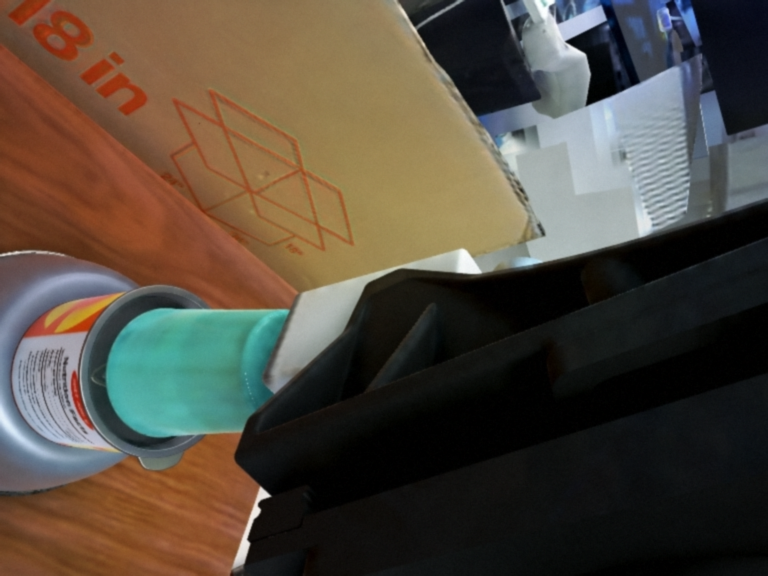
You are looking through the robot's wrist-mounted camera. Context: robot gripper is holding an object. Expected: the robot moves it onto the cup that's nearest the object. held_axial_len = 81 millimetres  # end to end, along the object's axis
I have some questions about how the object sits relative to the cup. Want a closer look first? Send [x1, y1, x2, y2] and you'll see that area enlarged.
[200, 260, 420, 480]
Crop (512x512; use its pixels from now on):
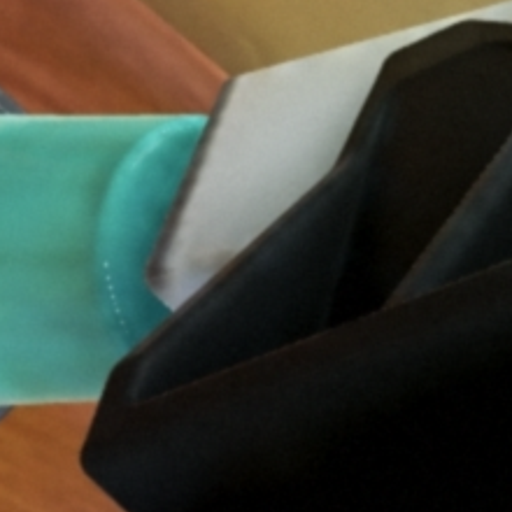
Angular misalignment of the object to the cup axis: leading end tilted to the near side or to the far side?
Near side
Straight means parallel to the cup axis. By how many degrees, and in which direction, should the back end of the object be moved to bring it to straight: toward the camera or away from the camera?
3.0°, toward the camera
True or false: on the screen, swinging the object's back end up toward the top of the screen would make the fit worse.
True
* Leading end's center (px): (266, 253)
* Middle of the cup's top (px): (212, 253)
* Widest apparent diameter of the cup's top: 279 px
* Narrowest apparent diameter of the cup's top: 197 px
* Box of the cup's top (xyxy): [106, 116, 303, 395]
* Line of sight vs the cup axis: 45.0°
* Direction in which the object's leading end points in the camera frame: [-0.82, 0.28, 0.50]
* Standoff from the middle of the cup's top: 10.0 mm
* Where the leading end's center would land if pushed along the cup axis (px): (212, 254)
